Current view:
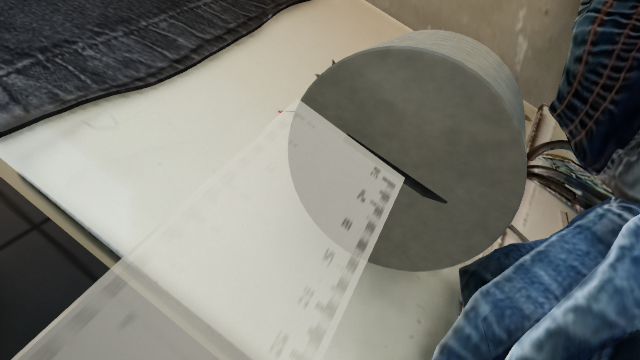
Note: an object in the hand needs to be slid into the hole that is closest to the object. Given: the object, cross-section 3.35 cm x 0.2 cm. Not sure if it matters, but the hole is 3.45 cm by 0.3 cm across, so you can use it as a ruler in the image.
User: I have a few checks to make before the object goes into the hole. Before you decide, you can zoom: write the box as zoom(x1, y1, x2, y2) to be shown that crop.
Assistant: zoom(170, 0, 520, 350)
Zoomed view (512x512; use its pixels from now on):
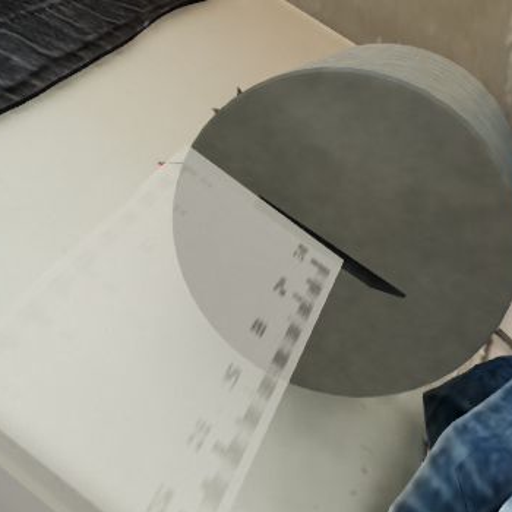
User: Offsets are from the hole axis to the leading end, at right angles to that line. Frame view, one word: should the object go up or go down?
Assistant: down
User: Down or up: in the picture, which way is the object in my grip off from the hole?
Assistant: up
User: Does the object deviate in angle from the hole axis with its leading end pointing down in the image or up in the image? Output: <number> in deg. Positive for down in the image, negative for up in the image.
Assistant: -10.5
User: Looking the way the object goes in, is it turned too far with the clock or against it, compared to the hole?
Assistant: With it
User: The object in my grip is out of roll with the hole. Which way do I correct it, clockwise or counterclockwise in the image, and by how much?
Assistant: Counterclockwise, by 5.5°.
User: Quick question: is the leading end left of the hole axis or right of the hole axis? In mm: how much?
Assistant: 8 mm left
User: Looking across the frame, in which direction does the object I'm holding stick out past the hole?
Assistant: To the left.
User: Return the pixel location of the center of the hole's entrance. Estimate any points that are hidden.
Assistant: (327, 249)
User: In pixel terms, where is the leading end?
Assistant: (262, 205)
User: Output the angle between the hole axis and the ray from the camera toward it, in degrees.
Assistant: 25.8
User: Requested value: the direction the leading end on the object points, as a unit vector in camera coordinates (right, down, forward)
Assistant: [0.39, -0.54, 0.74]
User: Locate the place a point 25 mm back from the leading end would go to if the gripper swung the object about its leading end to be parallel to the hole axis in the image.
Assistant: (201, 260)
